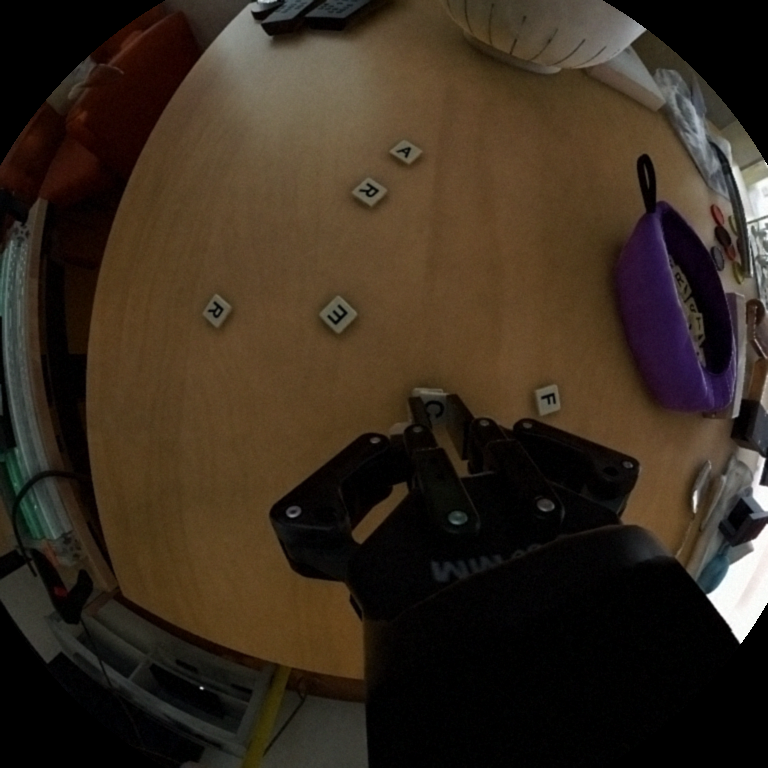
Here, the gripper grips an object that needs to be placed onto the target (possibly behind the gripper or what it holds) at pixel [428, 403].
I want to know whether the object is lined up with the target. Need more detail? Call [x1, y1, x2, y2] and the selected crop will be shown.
[390, 360, 490, 460]
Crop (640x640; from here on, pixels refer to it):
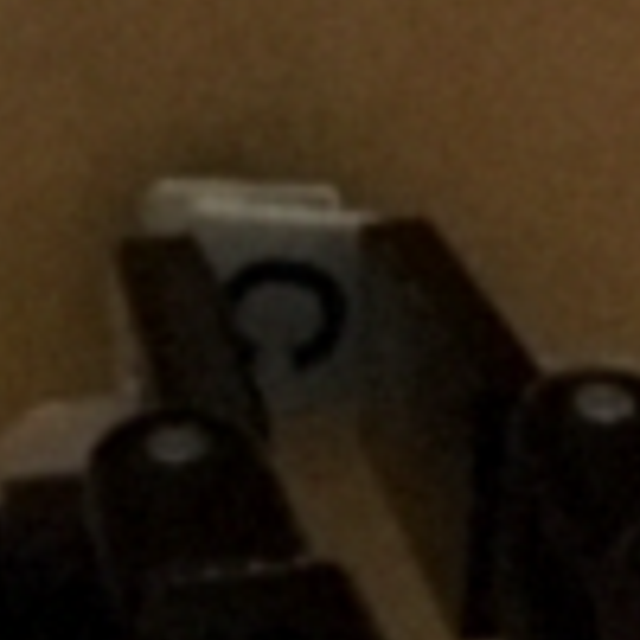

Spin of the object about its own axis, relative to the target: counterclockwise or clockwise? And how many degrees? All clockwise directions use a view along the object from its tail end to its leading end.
Clockwise, 5°
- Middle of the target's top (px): [243, 280]
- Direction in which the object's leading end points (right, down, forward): [-0.04, -0.25, 0.97]

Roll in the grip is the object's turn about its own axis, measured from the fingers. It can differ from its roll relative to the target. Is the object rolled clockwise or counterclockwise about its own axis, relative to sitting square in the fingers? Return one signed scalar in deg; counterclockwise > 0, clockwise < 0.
-11
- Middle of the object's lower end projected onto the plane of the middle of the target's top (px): [246, 279]

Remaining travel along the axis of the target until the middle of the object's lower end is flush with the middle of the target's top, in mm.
Unclear when looking along the axis: probably 14 to 34 mm. A look from the side would help.

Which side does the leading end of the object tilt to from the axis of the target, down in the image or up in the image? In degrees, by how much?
Can't tell exactly from this view: probably between 25° up and 11° down. A closer look or another angle would help.
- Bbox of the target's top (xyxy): [143, 181, 343, 377]
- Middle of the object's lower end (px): [271, 304]
